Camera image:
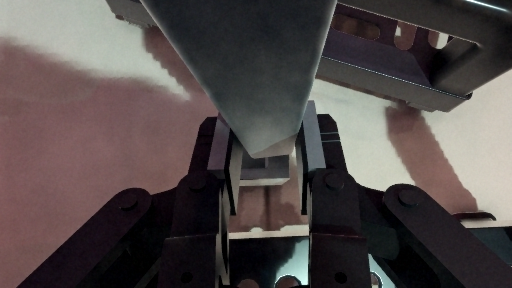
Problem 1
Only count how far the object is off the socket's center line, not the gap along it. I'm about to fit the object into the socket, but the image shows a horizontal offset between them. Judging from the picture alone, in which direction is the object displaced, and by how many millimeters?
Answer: Right, 12 mm.
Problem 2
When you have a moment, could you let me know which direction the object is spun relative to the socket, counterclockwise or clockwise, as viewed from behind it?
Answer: Counterclockwise
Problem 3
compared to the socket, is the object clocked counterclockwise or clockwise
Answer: counterclockwise
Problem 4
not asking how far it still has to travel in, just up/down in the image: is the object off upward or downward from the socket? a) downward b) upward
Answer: b
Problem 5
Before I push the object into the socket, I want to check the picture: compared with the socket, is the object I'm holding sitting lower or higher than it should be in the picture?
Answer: higher
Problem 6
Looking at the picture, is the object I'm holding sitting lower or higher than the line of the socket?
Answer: higher
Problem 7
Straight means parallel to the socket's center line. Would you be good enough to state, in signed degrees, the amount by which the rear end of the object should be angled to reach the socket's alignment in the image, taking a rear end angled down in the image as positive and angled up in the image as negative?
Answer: -2°
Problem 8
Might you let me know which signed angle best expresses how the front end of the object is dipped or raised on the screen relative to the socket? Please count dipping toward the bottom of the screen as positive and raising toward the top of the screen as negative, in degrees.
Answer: -2°
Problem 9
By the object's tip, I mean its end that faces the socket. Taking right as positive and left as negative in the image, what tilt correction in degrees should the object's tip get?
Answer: -5°
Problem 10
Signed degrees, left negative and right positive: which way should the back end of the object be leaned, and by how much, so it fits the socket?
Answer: +5°
